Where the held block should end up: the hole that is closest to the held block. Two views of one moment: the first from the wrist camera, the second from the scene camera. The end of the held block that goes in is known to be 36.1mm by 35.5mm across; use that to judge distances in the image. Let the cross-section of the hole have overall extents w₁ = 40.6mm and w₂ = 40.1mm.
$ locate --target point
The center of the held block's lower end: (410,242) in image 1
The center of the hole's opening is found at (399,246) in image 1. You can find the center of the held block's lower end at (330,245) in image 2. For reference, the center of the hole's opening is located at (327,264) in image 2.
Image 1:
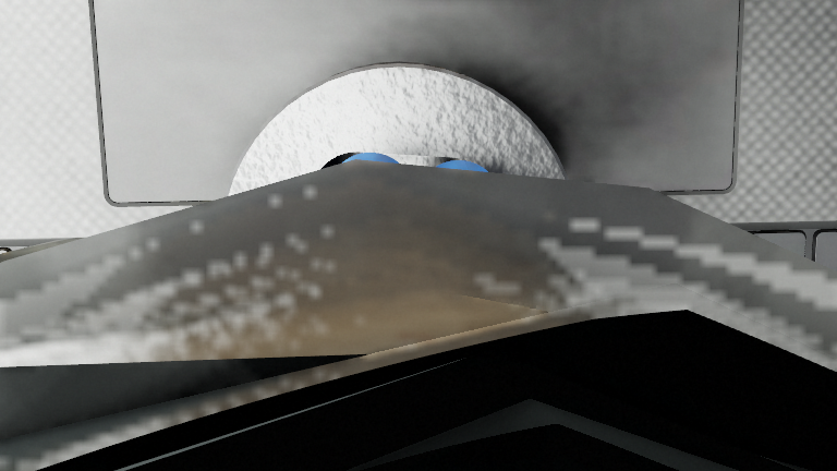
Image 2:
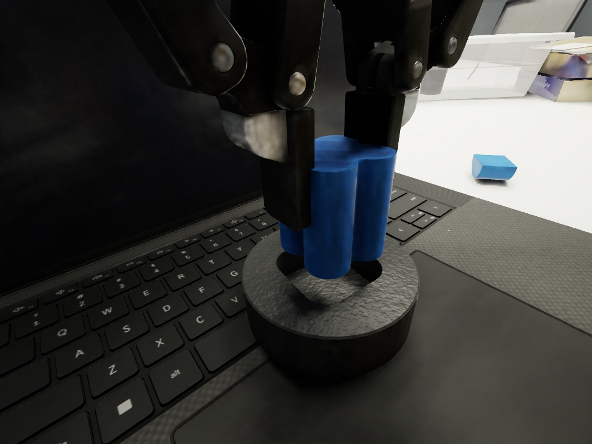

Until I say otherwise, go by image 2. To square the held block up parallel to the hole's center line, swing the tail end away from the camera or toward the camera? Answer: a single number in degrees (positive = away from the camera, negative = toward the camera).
-1
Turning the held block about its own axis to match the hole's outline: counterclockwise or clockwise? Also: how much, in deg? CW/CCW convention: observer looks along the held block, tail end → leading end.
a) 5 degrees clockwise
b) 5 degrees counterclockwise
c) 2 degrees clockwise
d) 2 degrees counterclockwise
d
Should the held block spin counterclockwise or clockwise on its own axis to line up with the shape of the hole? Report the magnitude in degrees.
Counterclockwise, 2 degrees
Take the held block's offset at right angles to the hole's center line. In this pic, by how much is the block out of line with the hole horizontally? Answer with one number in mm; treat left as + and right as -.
-1 mm
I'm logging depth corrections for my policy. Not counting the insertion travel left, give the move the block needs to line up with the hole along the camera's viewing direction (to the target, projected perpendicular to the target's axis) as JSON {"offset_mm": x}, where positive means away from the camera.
{"offset_mm": 4}
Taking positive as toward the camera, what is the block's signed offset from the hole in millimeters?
+4 mm
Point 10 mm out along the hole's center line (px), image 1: (400,256)
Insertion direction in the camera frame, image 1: [-0.02, -0.19, 0.98]
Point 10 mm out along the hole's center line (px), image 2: (328,246)
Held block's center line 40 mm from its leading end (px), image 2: (332,153)
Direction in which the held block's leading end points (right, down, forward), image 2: [0.04, 0.86, 0.50]
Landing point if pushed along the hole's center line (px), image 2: (329,270)
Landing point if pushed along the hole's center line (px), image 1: (409,230)
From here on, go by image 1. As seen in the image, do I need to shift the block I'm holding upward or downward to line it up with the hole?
downward
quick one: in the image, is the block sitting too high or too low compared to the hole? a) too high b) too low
a
